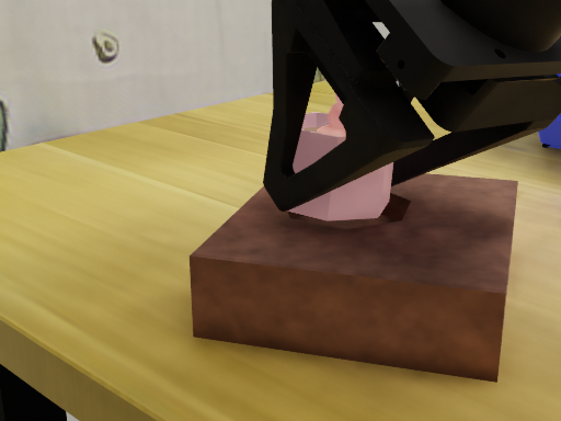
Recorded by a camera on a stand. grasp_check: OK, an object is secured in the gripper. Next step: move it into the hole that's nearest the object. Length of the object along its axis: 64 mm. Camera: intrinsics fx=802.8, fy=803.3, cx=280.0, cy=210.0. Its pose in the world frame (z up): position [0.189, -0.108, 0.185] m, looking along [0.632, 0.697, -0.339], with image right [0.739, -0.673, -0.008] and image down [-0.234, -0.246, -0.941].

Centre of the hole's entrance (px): (345, 204)
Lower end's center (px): (328, 201)
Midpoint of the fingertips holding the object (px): (320, 189)
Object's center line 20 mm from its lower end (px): (333, 152)
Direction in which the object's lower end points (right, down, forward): [-0.07, 0.95, 0.31]
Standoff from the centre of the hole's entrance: 2.5 mm
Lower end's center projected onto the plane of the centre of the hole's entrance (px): (328, 207)
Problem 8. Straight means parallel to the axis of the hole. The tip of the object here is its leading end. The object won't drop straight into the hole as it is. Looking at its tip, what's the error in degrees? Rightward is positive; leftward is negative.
-5°
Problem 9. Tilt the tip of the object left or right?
Right
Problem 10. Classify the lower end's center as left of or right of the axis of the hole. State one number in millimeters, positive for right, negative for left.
-6.9
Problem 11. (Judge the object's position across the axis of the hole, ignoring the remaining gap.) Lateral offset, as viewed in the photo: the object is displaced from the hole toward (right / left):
Left
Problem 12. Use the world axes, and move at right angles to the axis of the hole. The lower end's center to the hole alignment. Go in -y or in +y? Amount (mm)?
-y, 2.3 mm
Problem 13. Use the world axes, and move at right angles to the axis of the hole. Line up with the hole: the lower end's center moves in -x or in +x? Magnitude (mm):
+x, 7.7 mm
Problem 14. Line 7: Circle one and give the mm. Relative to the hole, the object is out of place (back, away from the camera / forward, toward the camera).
Forward, toward the camera, 4.0 mm
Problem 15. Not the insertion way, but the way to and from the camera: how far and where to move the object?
4.0 mm farther from the camera
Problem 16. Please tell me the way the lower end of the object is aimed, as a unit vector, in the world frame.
[-0.08, 0.03, -1.00]
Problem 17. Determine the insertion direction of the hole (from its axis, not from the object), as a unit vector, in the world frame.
[0.00, 0.00, -1.00]
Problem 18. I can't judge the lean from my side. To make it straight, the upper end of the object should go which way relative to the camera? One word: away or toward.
toward
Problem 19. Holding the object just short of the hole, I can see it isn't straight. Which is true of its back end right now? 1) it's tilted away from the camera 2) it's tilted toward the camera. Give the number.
1
